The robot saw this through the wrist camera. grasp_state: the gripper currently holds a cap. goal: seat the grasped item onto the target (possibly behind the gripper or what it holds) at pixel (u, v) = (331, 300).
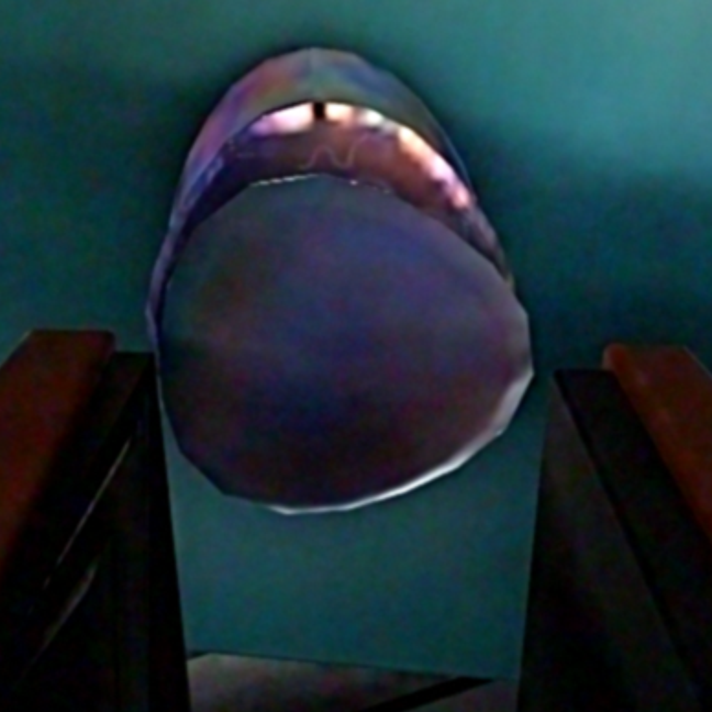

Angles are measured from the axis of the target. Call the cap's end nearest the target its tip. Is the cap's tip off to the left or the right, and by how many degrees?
The right, 2°
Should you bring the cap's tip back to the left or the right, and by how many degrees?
The left, 2°
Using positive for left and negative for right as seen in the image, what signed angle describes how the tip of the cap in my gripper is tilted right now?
-2°
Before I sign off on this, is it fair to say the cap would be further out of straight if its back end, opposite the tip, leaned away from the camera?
Yes
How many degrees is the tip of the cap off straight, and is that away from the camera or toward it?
5°, toward the camera
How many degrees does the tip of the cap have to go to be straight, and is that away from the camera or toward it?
5°, away from the camera
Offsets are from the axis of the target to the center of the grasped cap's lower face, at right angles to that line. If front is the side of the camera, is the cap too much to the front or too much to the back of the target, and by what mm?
Too much to the front, 0.7 mm.
